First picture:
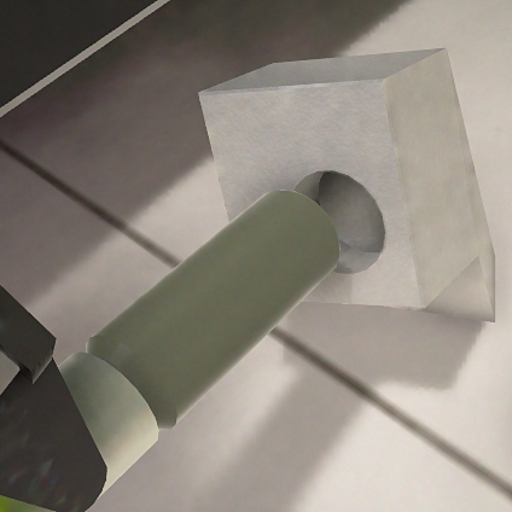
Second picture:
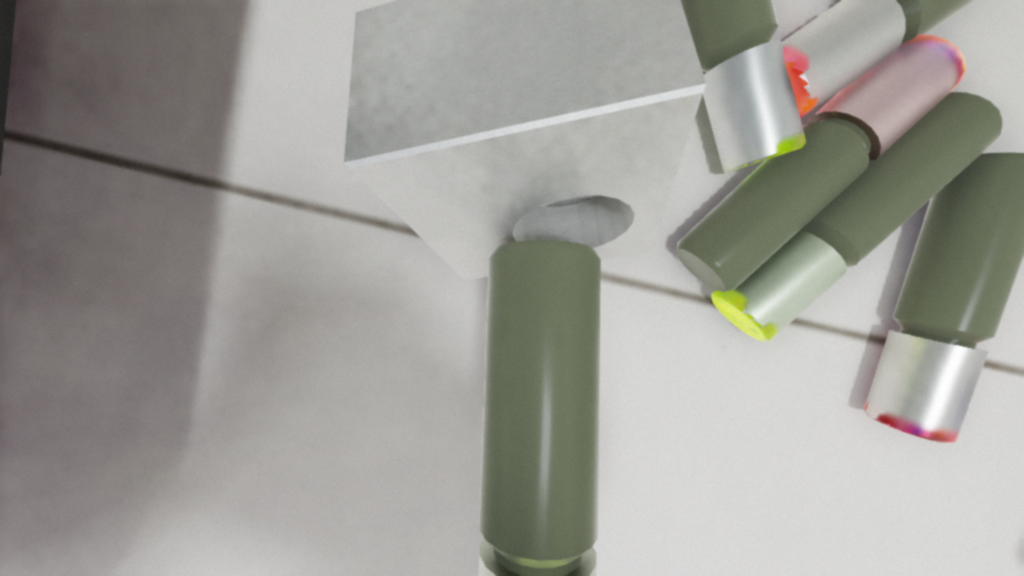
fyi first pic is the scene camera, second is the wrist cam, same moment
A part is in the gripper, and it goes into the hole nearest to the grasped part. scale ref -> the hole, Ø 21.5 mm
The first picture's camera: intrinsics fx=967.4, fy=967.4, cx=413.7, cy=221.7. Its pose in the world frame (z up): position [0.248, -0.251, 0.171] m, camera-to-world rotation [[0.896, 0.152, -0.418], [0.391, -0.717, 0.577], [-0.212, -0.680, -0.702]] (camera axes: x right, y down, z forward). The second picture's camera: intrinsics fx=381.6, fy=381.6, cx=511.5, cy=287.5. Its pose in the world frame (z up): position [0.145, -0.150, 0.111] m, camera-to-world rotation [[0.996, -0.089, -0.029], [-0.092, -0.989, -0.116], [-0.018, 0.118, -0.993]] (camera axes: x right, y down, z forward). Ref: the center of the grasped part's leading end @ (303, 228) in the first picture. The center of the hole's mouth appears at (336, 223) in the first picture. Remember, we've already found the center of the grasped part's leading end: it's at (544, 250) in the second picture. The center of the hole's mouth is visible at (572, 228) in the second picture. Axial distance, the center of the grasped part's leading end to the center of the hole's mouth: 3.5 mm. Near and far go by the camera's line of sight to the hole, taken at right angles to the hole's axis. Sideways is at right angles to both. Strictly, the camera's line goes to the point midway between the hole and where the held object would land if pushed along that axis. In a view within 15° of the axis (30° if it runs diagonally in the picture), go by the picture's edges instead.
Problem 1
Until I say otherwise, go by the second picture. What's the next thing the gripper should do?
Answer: Swing the part's tail end 8° right and 13° closer to the camera, pivoting on its leading end. Move the part 5 mm right. Then push it straight in.
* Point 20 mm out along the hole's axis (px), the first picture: (279, 263)
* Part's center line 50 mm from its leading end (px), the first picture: (116, 396)
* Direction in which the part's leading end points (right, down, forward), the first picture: [0.53, -0.54, 0.66]
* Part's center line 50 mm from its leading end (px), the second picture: (537, 544)
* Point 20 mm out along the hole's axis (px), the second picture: (587, 337)
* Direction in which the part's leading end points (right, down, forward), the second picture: [0.03, -1.00, 0.09]
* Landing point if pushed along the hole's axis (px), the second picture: (542, 233)
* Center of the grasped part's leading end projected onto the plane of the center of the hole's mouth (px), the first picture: (312, 222)
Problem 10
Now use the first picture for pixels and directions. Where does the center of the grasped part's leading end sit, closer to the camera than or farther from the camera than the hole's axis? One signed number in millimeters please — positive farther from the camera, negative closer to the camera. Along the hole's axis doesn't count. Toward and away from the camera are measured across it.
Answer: 5
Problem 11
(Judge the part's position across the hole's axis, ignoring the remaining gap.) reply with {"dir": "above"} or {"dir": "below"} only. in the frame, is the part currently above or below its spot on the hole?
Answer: {"dir": "above"}
